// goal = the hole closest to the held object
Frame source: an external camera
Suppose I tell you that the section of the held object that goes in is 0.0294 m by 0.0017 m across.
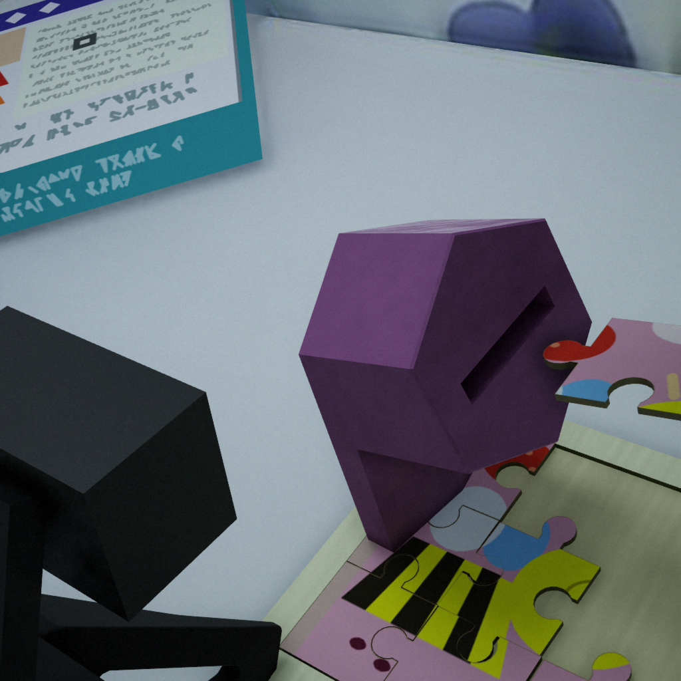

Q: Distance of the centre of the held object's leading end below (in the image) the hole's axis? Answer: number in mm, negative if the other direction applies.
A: 1.2
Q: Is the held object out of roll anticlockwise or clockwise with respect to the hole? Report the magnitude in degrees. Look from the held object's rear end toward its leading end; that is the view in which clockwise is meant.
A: Clockwise, 7°
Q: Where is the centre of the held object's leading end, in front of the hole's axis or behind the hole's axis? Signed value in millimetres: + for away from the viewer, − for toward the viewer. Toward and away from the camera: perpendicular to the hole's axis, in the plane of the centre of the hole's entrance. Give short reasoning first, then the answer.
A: Leading end at (545, 352), hole at (509, 343)
Gap along the axis ≈ 3.0 mm
Pushed straight in, it lands at (535, 351)
Its miss has a component of 26.2 px away from the viewer
Scale that way ≈ 2.93 px/mm
Offset = 26.2 / 2.93 = 8.9 mm
So: 8.9
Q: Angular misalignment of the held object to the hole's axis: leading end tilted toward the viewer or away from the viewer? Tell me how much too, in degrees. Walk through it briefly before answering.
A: If it were straight, the held object would be seen about 51° from end-on
It's seen about 64° from end-on
Its rear end leans 64 - 51 = 13° away from the viewer, so its leading end points toward the viewer
So: Toward, 13°
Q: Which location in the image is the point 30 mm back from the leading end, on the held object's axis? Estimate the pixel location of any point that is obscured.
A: (676, 369)
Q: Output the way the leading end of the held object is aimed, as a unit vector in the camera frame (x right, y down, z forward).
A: [-0.80, -0.11, 0.59]
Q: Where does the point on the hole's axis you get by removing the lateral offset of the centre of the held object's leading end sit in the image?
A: (519, 344)
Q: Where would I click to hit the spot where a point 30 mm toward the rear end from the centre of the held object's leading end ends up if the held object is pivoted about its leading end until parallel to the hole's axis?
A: (661, 364)
